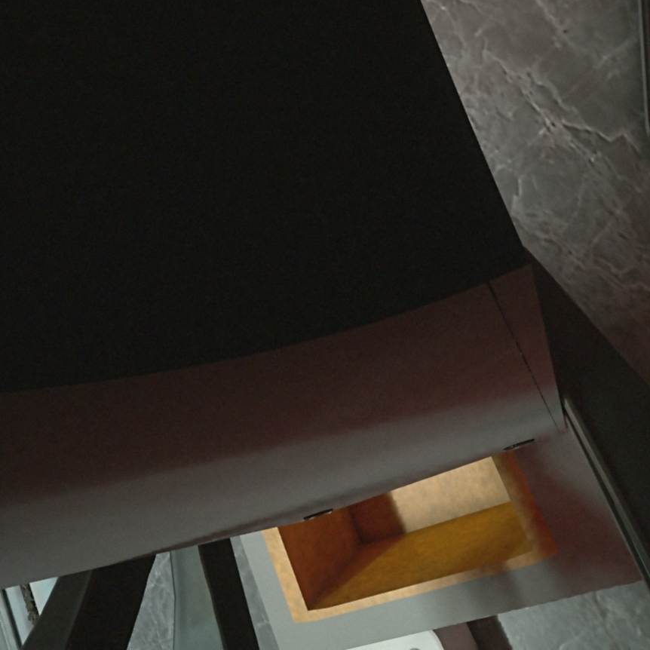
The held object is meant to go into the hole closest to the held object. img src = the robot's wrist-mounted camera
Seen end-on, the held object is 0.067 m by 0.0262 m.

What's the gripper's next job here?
Swing the held object's tail end 18.8° toward the bottom of the picture, pivoting on its leading end. Move the held object 9.2 mm to the left and 33.1 mm toward the bottom of the picture. Then push it straight in.

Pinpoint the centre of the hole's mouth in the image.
(391, 533)

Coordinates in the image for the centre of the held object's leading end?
(411, 424)

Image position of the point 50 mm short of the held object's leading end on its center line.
(325, 404)

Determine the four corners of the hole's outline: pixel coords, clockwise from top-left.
(273, 517), (485, 443), (533, 553), (308, 613)

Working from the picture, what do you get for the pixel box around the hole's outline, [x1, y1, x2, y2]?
[273, 443, 533, 613]

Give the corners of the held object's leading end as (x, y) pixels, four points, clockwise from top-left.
(282, 418), (520, 326), (566, 430), (303, 521)

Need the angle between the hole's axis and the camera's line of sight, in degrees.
33.0°

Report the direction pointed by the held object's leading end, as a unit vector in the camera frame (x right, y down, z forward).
[0.32, 0.34, 0.89]

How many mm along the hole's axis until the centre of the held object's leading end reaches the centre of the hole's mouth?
10.4 mm

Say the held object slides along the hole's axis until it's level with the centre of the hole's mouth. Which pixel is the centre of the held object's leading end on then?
(423, 413)

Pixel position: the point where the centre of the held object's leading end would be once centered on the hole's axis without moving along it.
(377, 552)
